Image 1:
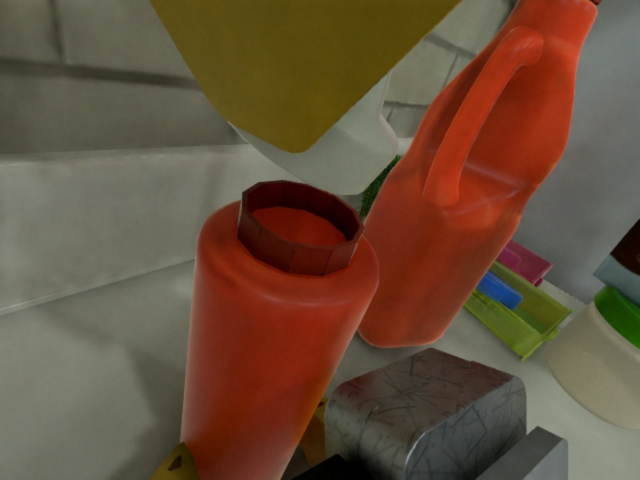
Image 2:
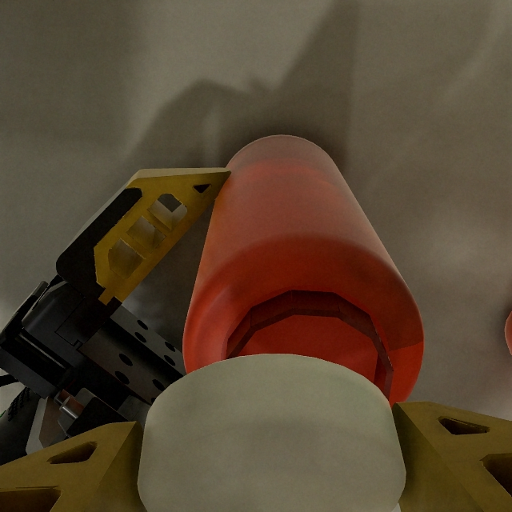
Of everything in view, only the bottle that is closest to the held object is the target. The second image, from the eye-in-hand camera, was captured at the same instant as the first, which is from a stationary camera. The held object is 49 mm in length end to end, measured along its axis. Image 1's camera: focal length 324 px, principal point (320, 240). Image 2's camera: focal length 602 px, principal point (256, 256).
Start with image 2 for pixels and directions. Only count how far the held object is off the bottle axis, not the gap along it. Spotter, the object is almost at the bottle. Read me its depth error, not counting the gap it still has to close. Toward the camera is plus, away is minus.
+6.2 mm

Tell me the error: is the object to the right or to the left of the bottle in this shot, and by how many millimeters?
To the left, 7.6 millimeters

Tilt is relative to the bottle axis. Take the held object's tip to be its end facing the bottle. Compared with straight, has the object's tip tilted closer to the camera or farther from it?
Closer to the camera.
